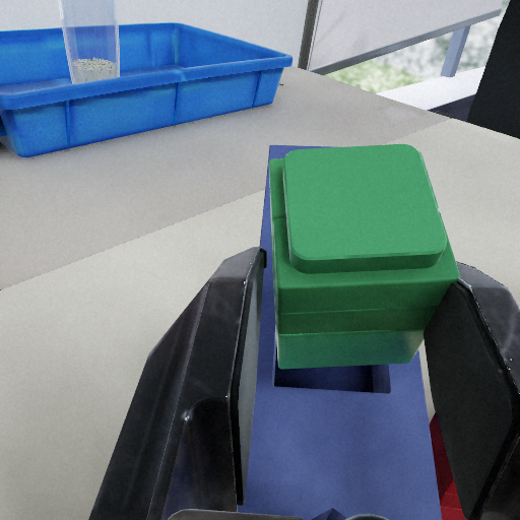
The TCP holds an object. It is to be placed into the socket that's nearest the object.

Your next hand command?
Swing the object's back end 4° further from the camera, pivoting on its leading end. Twist it 6° clockwise, as seen from its back end. Shift the object 3.6 mm further from the camera. Then guide it straight in.

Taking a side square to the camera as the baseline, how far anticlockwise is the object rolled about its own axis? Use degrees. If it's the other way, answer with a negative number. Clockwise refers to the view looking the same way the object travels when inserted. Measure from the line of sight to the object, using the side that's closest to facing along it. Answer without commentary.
17

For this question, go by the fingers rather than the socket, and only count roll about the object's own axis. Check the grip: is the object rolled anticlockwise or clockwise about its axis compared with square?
anticlockwise
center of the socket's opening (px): x=330, y=337
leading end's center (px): x=336, y=307
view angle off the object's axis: 29°
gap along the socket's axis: 22.7 mm
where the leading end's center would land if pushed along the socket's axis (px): x=328, y=347
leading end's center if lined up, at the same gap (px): x=338, y=296
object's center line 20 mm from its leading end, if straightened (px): x=345, y=261
